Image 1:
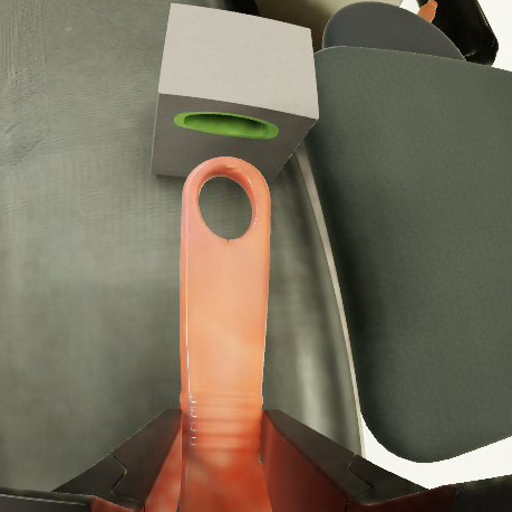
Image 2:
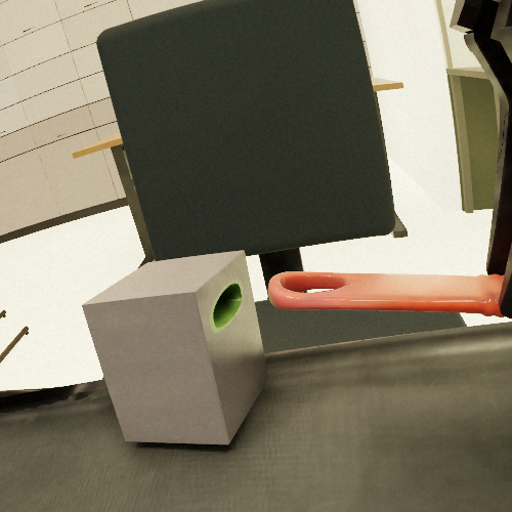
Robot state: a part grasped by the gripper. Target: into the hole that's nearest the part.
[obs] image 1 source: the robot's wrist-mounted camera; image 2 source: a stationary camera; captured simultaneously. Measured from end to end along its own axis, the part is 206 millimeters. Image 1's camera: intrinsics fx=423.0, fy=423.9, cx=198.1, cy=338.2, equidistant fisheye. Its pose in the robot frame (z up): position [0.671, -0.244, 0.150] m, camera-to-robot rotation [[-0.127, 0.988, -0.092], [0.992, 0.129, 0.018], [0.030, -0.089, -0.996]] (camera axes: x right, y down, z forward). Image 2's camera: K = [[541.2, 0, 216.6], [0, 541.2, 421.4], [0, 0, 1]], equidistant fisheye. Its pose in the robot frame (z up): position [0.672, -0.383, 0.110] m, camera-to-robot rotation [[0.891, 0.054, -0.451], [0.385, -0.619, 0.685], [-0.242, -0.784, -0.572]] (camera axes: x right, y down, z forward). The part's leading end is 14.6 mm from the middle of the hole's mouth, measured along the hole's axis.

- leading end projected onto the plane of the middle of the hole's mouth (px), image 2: [225, 293]

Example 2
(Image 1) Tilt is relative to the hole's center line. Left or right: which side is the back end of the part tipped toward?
Right

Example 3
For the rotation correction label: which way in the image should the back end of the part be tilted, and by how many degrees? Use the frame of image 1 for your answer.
Left, 3°

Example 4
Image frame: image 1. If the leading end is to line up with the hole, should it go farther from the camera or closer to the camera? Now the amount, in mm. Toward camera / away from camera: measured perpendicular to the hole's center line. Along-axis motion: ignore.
farther, 4 mm

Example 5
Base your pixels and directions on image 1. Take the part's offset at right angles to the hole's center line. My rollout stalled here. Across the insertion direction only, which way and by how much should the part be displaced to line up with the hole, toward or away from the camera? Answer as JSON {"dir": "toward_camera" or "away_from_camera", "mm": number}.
{"dir": "away_from_camera", "mm": 4}
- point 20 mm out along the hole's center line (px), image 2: [288, 300]

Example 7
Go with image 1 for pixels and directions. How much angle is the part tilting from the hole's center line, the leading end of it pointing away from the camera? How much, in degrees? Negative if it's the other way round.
-5

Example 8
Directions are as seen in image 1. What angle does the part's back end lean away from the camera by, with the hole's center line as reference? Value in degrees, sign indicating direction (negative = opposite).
5
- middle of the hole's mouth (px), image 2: [228, 304]
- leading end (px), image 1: [226, 159]
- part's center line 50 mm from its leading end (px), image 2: [433, 289]
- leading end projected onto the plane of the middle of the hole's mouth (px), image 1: [228, 117]
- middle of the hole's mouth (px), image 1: [227, 124]
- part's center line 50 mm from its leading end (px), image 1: [229, 340]
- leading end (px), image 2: [268, 290]

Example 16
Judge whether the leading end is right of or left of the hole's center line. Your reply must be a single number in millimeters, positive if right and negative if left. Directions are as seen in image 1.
0

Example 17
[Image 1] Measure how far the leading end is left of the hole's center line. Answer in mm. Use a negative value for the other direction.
0
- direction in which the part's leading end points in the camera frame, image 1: [0.00, -1.00, 0.01]

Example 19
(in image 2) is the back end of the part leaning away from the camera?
yes

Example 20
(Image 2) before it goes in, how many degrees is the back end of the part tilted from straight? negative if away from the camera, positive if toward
-5°

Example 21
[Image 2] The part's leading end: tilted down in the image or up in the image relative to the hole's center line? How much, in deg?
up, 3 degrees

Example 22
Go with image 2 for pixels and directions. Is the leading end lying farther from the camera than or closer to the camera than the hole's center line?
closer
